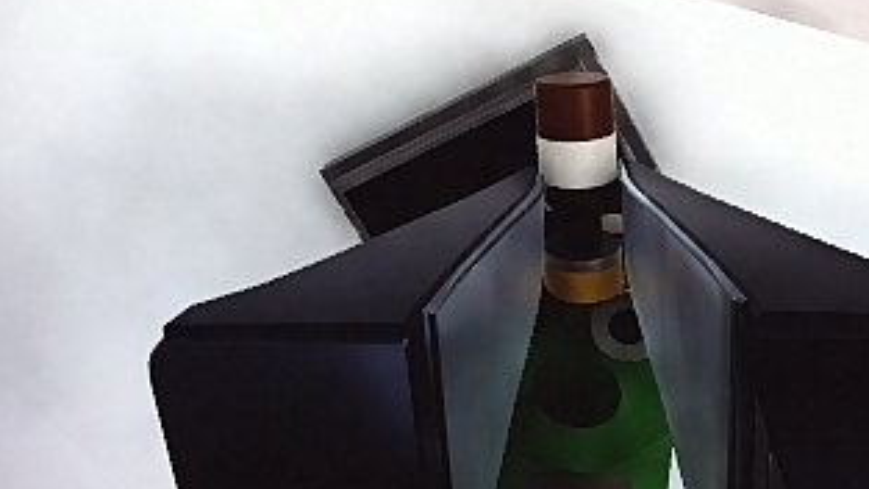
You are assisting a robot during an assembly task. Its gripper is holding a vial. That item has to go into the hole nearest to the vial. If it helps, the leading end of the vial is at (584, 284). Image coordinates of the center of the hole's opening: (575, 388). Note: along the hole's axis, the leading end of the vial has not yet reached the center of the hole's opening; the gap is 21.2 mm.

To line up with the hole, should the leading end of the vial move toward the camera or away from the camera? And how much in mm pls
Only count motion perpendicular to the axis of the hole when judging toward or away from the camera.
toward, 4.1 mm
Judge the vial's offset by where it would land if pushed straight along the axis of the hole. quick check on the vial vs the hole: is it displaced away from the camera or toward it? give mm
away from the camera, 4.1 mm
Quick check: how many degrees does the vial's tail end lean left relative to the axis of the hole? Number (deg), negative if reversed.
8
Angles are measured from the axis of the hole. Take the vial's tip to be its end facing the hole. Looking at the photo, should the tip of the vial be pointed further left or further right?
It should be pointed further left.
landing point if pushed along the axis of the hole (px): (576, 373)
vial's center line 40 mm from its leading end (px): (573, 90)
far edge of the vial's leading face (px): (586, 266)
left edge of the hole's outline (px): (531, 381)
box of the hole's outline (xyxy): [530, 354, 621, 427]
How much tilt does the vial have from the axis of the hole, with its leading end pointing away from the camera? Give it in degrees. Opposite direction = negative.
-9
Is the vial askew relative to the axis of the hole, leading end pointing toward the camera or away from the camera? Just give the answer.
toward
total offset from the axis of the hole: 4.1 mm
